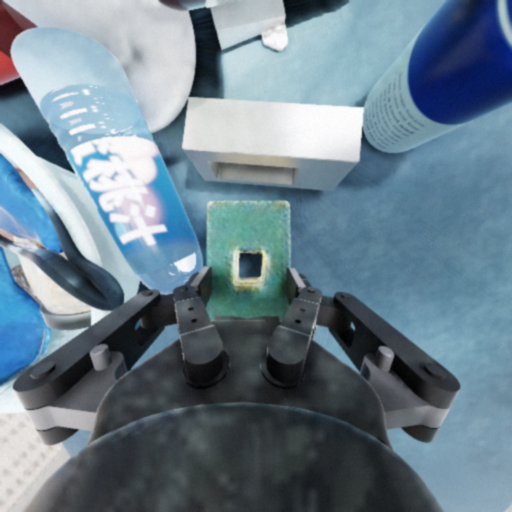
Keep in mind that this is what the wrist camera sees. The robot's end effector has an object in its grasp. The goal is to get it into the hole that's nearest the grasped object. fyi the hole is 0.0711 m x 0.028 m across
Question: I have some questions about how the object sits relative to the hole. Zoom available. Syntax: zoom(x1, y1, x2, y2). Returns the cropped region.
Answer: zoom(170, 150, 390, 370)
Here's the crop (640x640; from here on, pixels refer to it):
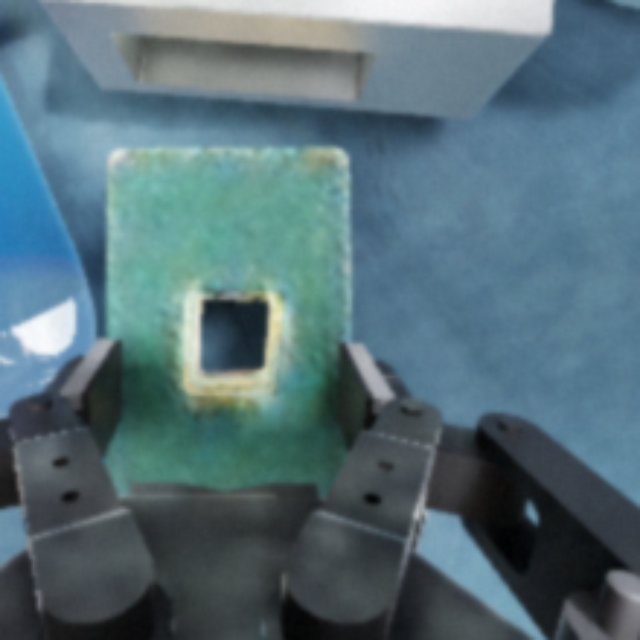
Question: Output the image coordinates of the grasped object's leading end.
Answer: (230,157)
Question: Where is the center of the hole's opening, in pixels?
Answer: (244,69)
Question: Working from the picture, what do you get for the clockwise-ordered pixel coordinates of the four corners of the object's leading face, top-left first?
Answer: (112,144), (346,144), (329,167), (133,167)
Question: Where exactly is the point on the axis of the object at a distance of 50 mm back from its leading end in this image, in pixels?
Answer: (231,318)
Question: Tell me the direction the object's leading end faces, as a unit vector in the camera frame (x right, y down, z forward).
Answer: [0.00, -1.00, -0.04]
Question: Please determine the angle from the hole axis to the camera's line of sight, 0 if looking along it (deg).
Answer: 62.8°
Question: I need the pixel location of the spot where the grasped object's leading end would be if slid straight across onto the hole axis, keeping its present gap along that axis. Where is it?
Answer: (236,145)
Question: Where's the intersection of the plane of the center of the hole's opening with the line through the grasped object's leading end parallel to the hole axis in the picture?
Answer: (238,85)
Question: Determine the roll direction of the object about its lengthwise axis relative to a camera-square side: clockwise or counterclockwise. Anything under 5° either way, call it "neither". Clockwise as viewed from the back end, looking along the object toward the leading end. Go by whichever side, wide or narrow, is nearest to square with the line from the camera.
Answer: neither
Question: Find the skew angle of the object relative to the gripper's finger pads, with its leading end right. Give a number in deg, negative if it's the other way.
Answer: -1.2
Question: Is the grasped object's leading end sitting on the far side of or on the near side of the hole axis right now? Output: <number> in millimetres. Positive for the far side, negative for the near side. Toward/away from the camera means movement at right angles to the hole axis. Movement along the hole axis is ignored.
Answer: 10.3
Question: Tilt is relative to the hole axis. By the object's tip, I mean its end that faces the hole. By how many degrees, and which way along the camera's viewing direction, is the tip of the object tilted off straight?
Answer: 4.4° toward the camera
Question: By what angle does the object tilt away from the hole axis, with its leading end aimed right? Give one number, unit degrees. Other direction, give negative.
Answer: -6.3
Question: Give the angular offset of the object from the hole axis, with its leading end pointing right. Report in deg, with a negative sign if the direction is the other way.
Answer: -6.3
